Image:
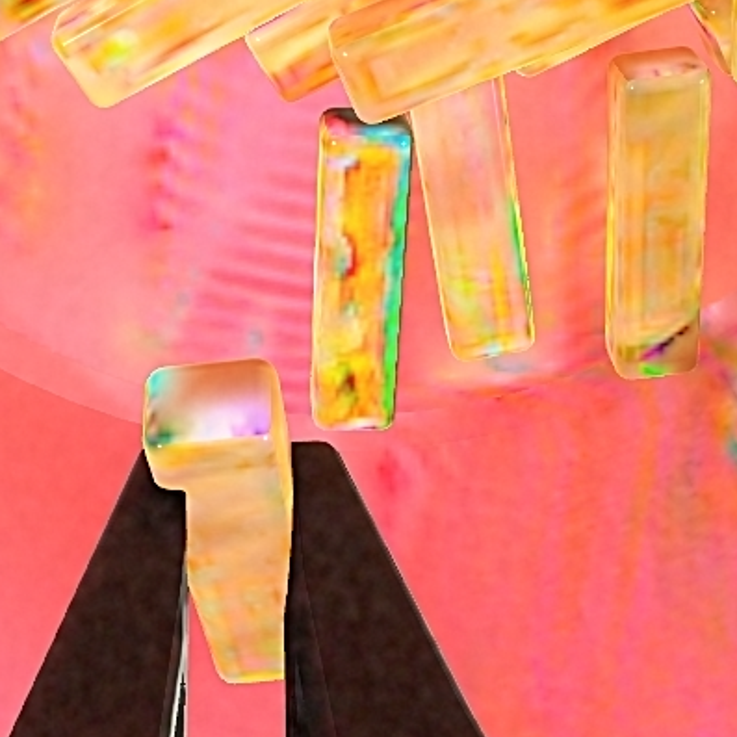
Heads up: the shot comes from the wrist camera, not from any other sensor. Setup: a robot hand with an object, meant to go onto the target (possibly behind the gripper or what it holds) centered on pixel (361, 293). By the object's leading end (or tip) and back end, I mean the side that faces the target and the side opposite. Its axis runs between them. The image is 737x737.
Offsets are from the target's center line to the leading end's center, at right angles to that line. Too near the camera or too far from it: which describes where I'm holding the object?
Too near the camera.
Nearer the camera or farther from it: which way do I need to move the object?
Farther from it.
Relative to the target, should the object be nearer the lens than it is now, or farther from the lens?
Farther
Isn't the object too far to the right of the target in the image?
No
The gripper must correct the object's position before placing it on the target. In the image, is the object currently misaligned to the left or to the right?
To the left
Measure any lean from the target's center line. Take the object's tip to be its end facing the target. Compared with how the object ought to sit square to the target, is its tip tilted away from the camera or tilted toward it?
Toward it
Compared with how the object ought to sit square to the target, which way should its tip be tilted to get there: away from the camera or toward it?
Away from the camera
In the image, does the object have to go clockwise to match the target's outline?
Yes.
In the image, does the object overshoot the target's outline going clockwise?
No.
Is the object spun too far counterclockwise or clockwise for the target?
Counterclockwise
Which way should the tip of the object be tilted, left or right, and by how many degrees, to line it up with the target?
Left, 2 degrees
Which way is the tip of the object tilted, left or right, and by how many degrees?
Right, 2 degrees
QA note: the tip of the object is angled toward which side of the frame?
Right
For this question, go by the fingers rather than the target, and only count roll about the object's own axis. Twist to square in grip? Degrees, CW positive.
+9°
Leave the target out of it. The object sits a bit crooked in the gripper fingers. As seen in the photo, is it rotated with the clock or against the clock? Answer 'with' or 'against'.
against
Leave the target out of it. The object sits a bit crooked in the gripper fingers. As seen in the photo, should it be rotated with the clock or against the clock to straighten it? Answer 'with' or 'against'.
with
